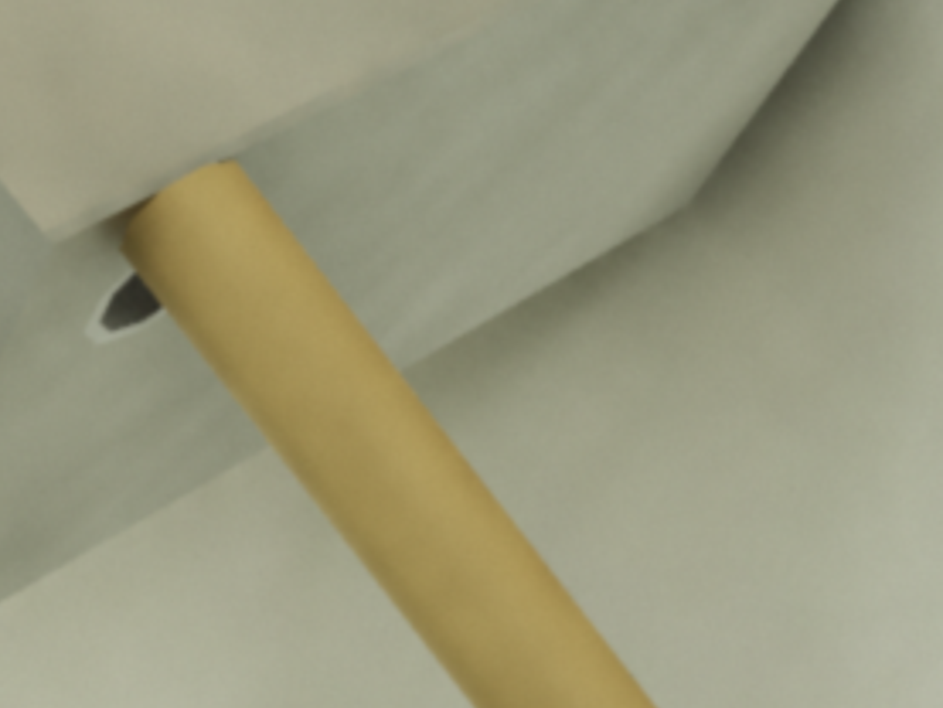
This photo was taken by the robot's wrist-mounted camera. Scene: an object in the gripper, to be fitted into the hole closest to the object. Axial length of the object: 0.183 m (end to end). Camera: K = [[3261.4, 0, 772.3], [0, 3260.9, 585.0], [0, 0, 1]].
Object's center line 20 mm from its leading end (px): (449, 556)
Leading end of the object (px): (183, 212)
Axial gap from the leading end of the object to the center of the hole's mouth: 0.5 mm
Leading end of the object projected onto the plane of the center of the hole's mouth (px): (176, 203)

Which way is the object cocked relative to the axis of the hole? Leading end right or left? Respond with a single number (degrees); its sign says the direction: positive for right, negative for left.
2

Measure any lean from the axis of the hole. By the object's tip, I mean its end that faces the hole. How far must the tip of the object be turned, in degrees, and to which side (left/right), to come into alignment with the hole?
2 degrees, left

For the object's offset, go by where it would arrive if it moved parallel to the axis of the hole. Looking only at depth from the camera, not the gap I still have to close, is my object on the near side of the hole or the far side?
It's on the near side.

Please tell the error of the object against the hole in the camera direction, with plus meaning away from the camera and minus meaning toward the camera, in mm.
-7.8 mm
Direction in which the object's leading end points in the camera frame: [-0.61, -0.77, 0.20]

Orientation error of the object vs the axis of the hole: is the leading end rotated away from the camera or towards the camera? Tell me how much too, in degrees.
Away, 5 degrees

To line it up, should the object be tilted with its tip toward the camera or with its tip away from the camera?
Tilt it 5° with its tip toward the camera.
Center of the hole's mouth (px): (166, 276)
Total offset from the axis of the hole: 8.2 mm
